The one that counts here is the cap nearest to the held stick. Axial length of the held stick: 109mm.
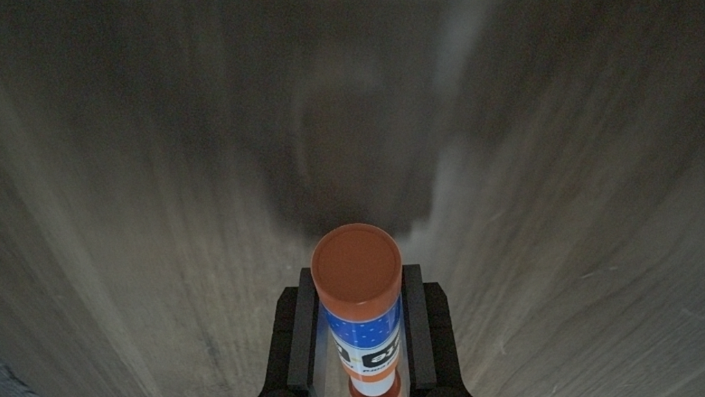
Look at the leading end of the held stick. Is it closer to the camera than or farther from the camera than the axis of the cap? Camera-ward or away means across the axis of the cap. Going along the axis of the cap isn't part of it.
Farther
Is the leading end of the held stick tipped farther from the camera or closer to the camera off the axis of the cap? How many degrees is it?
10° farther
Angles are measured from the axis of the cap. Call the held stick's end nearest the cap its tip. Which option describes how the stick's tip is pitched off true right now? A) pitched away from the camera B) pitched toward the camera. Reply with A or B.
A
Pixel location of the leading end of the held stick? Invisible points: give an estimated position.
(372, 372)
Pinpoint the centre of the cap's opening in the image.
(374, 382)
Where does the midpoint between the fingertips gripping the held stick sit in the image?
(362, 299)
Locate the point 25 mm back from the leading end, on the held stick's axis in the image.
(370, 356)
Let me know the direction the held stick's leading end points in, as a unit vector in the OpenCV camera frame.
[0.08, 0.59, 0.80]
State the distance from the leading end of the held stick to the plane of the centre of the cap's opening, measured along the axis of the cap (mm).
7
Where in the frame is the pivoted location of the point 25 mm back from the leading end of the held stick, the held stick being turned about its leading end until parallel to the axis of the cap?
(369, 346)
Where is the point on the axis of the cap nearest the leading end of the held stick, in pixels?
(373, 376)
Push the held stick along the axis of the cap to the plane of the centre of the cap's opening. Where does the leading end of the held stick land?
(373, 378)
